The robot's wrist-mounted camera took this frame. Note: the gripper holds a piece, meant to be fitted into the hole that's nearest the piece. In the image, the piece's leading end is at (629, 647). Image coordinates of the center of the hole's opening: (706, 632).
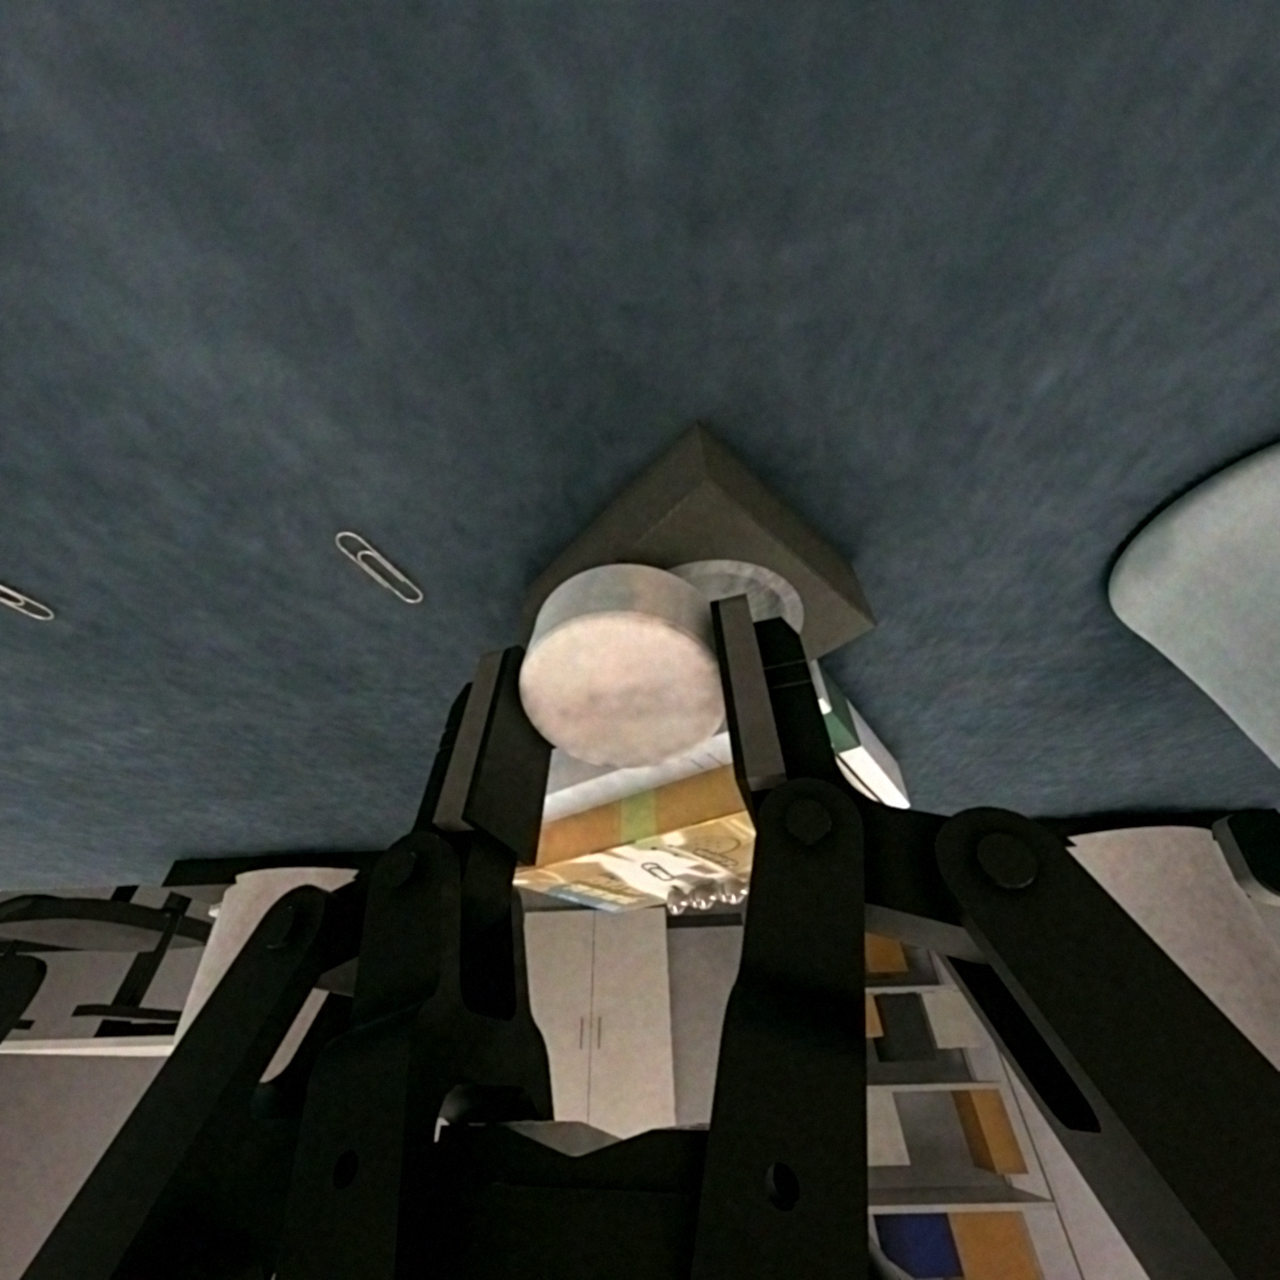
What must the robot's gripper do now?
Swing the piece's back end 3 degrees right and 14 degrees to the far side, pivoting on its leading end. Move the piece 18 mm right and 17 mm to the far side. Then slide it straight in.

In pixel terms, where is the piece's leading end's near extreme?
(618, 563)

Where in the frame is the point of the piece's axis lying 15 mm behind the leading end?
(623, 695)

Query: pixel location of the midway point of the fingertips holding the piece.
(624, 672)

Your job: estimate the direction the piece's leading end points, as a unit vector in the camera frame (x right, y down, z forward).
[0.05, -0.60, 0.80]

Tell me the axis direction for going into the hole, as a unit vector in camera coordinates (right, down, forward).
[-0.02, -0.76, 0.65]

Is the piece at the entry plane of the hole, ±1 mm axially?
no

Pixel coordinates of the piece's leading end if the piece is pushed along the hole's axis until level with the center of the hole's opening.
(628, 591)

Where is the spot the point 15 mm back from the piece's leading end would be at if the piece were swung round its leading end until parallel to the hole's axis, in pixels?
(630, 706)

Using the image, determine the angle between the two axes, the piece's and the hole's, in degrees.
14 degrees
